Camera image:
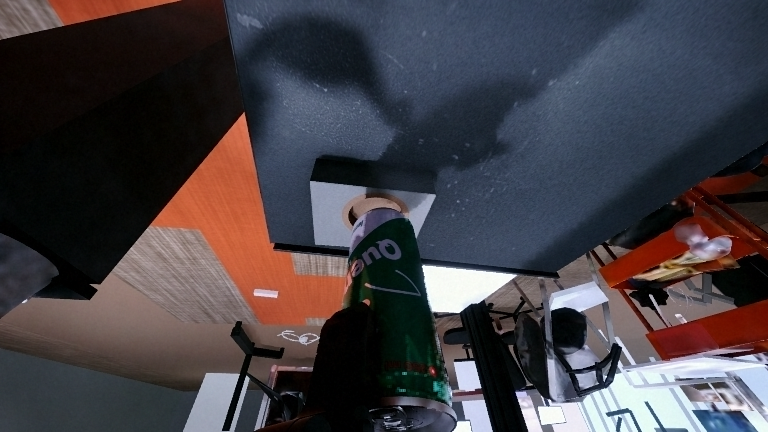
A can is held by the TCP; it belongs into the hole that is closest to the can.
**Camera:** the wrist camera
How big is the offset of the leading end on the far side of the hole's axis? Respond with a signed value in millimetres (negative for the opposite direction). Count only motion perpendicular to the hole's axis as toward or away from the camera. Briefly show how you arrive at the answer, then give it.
Leading end at [382, 229], hole at [375, 217]
Gap along the axis ≈ 33.2 mm
Pushed straight in, it lands at [381, 202]
Its miss has a component of 14.5 px to the near side
Scale that way ≈ 0.69 px/mm
Offset = 14.5 / 0.69 = 21.0 mm
Answer: -21.0
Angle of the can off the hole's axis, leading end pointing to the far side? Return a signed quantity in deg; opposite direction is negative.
15
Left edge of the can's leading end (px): [355, 230]
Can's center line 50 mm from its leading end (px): [384, 273]
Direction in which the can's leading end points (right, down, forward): [-0.03, -0.55, 0.83]
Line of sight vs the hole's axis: 48°
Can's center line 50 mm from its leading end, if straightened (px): [384, 283]
